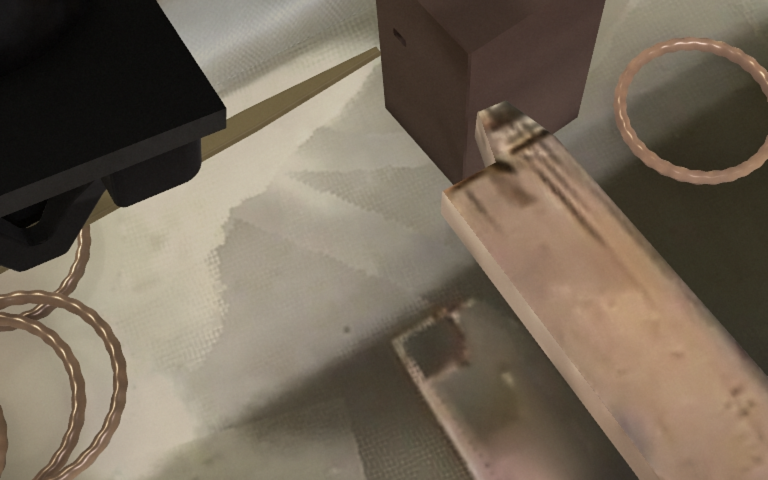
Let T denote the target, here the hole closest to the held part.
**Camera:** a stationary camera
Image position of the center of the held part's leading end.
(378, 50)
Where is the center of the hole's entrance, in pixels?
(399, 37)
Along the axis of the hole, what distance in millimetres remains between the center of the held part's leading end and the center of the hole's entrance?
9 mm
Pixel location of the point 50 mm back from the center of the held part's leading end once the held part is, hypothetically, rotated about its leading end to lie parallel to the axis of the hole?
(232, 143)
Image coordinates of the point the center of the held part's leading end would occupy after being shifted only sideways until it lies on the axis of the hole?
(374, 53)
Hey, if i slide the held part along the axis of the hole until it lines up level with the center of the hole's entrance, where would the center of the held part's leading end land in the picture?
(404, 34)
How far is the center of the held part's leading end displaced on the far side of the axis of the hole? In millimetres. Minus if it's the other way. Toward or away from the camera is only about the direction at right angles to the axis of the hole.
-5
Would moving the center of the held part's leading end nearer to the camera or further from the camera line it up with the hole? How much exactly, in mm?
Further, 5 mm
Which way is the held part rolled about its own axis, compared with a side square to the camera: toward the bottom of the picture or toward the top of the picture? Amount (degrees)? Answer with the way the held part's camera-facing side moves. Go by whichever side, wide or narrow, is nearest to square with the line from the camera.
Up, 33.4 degrees
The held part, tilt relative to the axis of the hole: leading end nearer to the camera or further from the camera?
Nearer
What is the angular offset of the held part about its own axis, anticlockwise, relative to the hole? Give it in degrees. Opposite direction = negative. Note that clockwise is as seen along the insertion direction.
0.9
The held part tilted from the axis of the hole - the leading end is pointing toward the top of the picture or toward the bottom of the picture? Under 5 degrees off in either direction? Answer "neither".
neither
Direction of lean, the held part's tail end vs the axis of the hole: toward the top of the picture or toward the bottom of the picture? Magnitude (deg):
Up, 3.6 degrees
